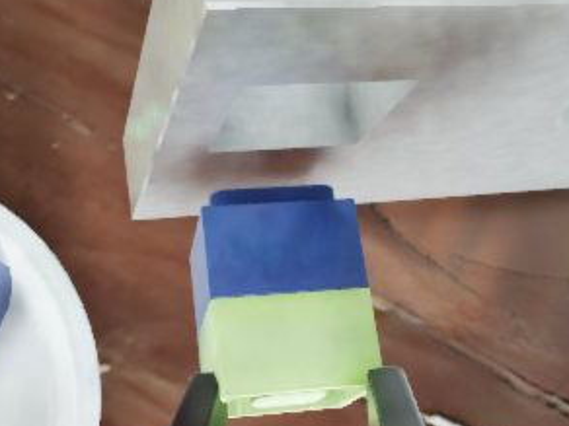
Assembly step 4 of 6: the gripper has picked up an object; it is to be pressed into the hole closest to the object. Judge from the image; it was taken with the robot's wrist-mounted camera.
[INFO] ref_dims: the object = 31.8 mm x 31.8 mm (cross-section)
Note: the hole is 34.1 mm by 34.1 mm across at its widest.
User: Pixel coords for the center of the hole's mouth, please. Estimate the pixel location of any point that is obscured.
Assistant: (306, 119)
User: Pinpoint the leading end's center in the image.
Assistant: (263, 210)
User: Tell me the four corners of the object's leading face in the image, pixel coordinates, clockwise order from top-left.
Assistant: (210, 189), (336, 183), (309, 228), (199, 234)
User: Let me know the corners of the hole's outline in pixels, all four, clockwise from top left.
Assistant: (241, 86), (421, 79), (355, 144), (207, 152)
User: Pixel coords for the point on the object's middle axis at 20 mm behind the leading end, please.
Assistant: (275, 296)
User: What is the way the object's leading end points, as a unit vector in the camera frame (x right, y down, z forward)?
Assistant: [-0.11, -0.94, 0.31]
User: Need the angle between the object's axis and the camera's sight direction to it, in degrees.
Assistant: 69°
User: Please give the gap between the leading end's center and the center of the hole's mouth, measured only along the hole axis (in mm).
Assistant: 12 mm
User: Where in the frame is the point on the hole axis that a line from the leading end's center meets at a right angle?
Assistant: (315, 176)
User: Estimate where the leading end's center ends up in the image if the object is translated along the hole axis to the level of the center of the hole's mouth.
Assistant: (256, 159)
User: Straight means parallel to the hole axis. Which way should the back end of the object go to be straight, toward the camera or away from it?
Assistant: Away from the camera, by 7°.
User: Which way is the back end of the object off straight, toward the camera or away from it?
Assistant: Toward the camera, by 7°.
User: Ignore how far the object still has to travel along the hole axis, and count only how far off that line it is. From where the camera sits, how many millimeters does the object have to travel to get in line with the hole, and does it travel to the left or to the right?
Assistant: 12 mm, to the right
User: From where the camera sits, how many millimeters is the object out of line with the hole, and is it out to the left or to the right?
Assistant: 12 mm, to the left
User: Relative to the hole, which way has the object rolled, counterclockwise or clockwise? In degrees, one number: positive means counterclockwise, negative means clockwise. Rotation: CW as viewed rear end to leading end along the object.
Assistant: 4
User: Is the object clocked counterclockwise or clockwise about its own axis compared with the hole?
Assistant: Counterclockwise
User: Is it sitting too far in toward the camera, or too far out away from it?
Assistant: Too far out away from it
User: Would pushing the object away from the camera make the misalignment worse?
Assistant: Yes
